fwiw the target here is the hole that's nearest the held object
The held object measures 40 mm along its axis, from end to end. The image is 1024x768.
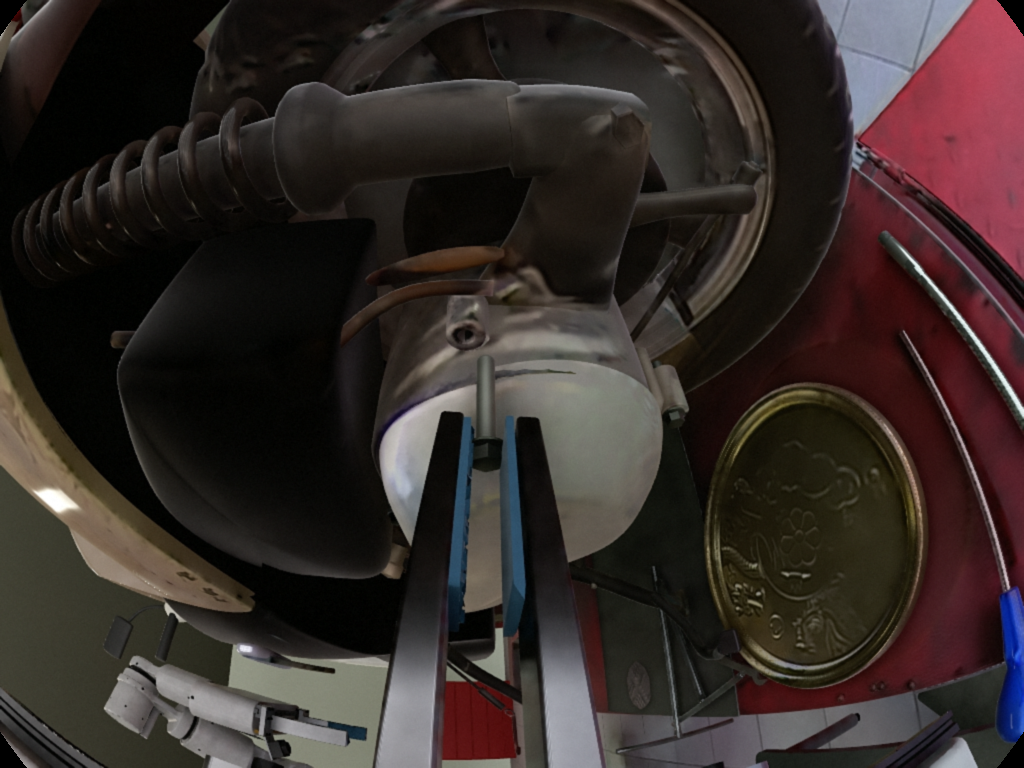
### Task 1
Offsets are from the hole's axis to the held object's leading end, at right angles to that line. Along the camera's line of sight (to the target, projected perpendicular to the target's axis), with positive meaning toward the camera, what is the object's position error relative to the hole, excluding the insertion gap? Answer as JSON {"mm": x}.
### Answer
{"mm": 4.4}
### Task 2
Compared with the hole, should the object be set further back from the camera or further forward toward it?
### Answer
Further back
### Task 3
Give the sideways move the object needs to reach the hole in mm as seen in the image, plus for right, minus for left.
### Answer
-7.1 mm
